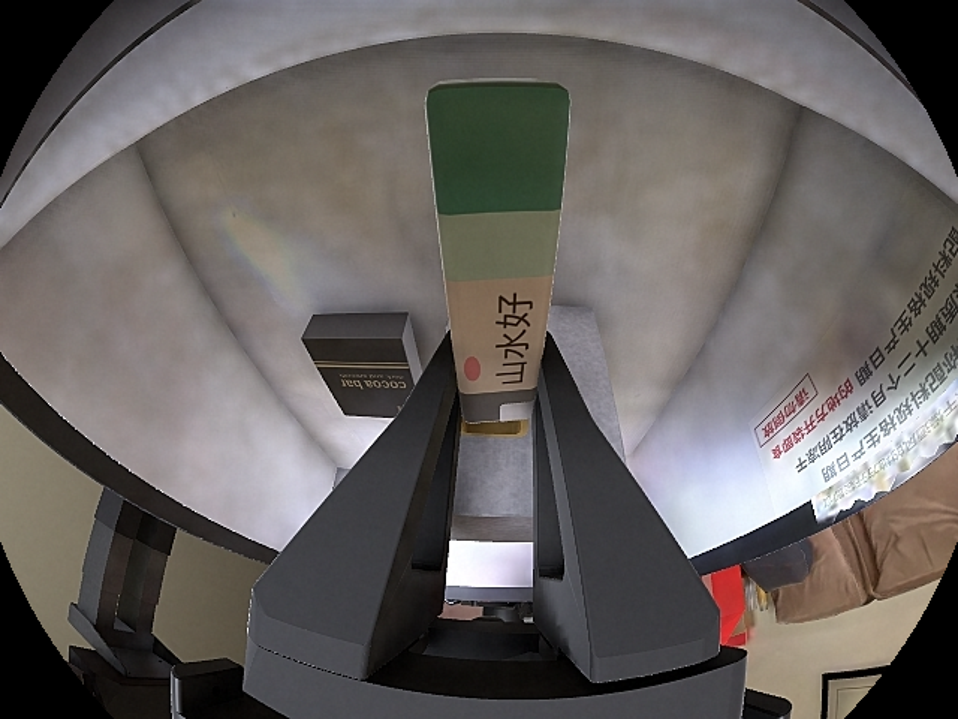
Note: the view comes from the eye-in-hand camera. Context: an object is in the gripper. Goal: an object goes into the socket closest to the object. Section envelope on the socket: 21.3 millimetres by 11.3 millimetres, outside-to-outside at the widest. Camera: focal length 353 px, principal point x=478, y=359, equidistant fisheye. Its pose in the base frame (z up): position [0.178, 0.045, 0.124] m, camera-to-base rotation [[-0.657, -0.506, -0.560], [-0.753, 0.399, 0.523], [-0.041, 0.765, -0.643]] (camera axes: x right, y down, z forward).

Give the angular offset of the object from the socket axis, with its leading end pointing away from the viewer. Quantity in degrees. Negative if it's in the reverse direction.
-0.4
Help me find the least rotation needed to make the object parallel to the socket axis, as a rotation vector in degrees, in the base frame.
[0, 0, 0]
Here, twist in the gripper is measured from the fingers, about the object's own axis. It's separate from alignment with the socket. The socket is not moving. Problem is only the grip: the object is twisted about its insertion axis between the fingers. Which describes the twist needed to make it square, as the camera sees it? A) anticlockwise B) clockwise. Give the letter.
B
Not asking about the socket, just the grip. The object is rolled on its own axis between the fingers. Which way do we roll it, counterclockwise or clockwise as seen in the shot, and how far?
Clockwise, 7.8°
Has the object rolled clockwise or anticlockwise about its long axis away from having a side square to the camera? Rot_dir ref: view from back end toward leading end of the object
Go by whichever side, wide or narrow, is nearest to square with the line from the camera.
anticlockwise
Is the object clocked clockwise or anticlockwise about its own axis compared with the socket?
anticlockwise
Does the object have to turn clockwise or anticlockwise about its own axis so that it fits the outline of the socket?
clockwise
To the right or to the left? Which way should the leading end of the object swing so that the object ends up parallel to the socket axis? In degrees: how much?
0.2° left
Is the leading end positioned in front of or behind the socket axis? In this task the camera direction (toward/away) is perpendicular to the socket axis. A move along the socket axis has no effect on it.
in front
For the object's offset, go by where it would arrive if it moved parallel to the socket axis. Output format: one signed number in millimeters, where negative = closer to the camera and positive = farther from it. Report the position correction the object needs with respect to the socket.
6.7
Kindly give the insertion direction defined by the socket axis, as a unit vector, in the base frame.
[-0.77, 0.63, 0.00]
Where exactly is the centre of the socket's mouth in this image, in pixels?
x=491, y=419
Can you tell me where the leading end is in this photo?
x=497, y=410
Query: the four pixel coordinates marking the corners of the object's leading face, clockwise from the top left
x=463, y=399, x=527, y=394, x=532, y=420, x=464, y=426
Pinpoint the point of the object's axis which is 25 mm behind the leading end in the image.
x=498, y=353
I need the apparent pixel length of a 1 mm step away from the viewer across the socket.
2.5
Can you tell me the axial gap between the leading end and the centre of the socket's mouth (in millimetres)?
17.0
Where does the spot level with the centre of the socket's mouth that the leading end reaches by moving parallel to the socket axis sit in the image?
x=496, y=437
